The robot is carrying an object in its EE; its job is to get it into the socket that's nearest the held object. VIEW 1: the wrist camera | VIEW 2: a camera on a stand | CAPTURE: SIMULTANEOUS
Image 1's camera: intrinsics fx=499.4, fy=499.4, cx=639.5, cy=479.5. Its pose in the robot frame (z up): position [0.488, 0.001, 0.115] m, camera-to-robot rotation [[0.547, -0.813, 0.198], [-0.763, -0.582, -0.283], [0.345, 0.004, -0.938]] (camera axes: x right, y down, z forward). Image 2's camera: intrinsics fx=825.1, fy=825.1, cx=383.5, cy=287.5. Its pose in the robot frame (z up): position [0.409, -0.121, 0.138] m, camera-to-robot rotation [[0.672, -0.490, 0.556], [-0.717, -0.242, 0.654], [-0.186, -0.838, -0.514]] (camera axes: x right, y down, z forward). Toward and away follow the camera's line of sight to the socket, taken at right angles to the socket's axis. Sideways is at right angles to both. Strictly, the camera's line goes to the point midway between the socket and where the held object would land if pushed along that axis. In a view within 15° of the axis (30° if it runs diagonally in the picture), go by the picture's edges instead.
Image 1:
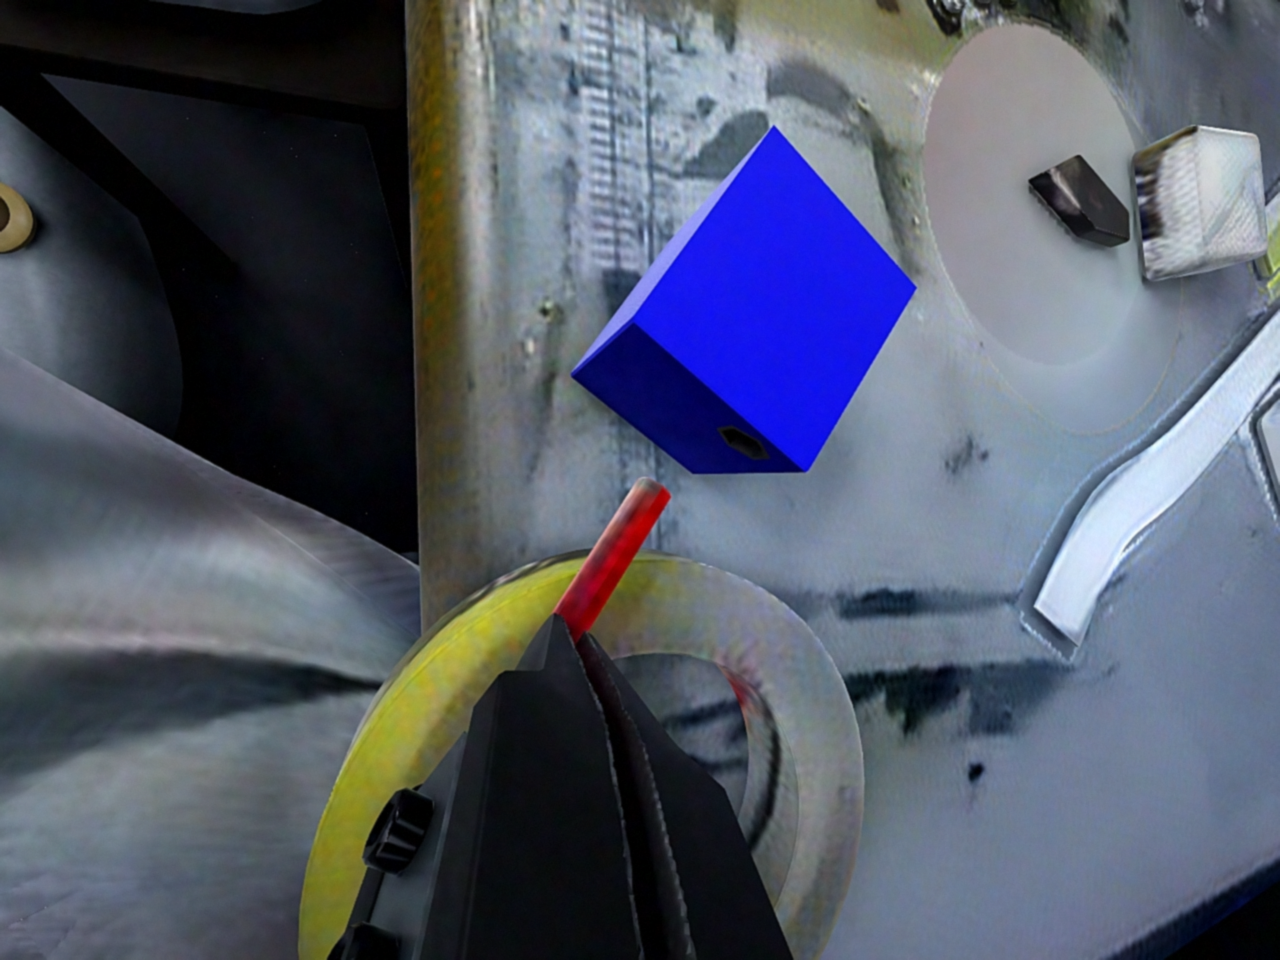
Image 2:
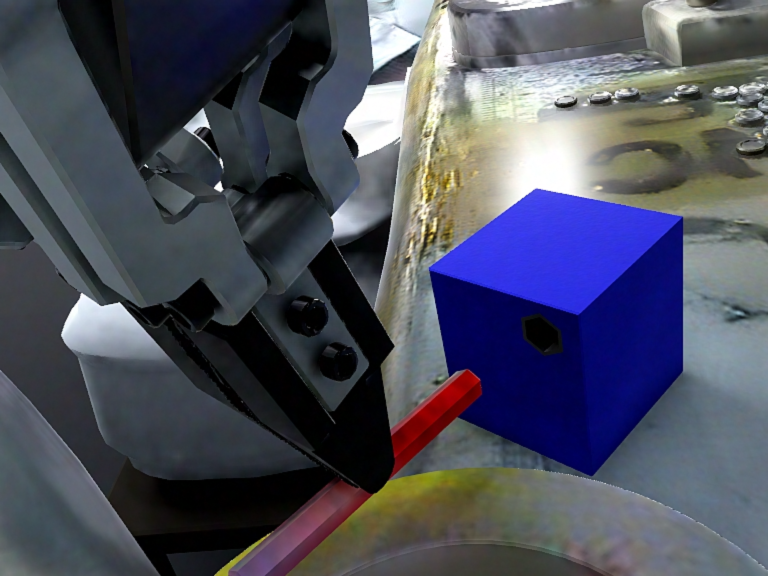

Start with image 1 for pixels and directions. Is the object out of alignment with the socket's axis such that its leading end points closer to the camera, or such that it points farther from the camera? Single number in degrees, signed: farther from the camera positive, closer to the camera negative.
0.8
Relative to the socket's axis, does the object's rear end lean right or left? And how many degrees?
1.4 degrees right
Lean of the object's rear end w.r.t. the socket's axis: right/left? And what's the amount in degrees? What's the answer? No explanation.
1.4 degrees right
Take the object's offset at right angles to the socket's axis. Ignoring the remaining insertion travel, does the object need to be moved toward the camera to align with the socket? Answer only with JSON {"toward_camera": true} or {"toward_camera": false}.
{"toward_camera": true}
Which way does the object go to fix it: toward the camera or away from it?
Toward the camera, 1.7 mm.
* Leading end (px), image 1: [656, 485]
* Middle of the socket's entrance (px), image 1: [743, 443]
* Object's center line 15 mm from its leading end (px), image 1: [611, 556]
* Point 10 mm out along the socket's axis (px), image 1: [714, 488]
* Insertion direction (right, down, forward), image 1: [0.55, -0.81, 0.20]
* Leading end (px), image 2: [470, 381]
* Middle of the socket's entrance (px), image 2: [541, 334]
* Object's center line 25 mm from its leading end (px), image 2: [391, 452]
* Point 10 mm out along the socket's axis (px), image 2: [513, 360]
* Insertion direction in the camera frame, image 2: [0.67, -0.49, 0.56]
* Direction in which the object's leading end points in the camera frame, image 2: [0.66, -0.48, 0.58]
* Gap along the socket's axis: 15.0 mm
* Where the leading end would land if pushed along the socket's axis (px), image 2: [513, 343]
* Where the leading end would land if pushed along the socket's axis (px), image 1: [699, 419]
